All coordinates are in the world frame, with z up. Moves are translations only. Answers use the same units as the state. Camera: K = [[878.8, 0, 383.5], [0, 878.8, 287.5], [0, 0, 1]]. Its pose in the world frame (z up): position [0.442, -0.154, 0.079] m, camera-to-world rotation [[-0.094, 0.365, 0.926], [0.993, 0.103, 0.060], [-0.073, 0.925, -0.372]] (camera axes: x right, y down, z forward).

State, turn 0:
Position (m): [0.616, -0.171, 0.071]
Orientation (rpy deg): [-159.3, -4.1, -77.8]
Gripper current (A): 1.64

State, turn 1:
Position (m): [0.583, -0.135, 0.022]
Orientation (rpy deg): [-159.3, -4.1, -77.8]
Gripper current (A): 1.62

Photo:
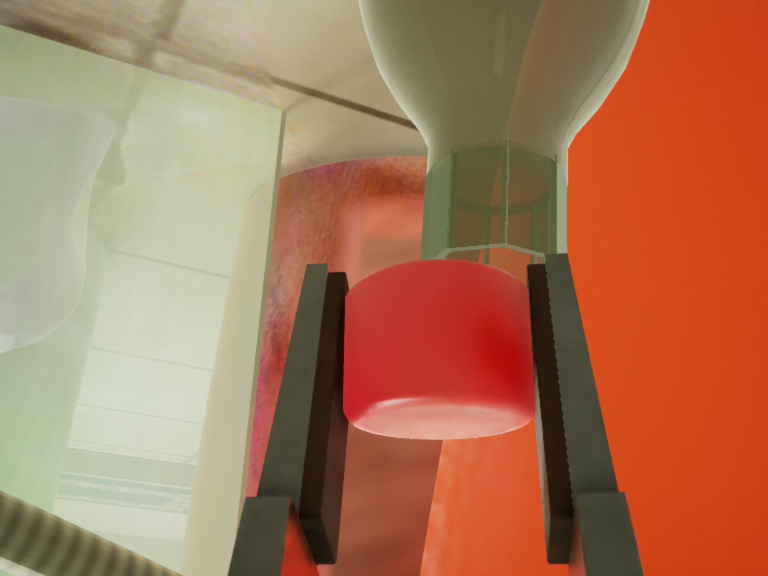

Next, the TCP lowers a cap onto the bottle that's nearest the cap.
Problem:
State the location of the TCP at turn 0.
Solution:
[0.616, -0.171, 0.071]
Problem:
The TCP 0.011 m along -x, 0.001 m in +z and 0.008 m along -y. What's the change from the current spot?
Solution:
[-0.011, -0.008, 0.001]
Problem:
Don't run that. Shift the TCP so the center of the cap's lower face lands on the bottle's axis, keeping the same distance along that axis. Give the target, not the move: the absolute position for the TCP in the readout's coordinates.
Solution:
[0.586, -0.125, 0.022]
